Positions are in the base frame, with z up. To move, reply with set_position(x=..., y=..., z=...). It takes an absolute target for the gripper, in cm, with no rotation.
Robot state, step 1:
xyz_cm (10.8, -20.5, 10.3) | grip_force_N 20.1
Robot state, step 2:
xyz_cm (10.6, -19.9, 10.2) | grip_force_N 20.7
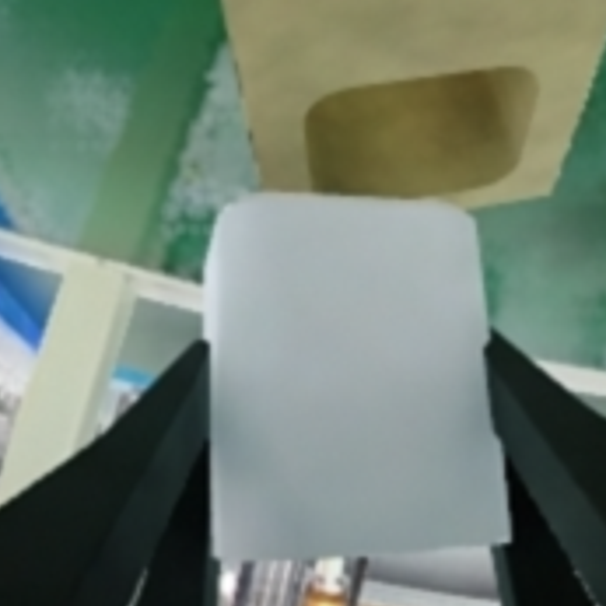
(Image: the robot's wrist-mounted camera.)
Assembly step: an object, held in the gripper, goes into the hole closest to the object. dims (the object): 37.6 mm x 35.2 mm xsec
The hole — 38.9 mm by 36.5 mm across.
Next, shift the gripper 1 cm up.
set_position(x=10.6, y=-19.9, z=11.2)

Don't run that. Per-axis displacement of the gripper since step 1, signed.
(-0.2, 0.6, -0.1)
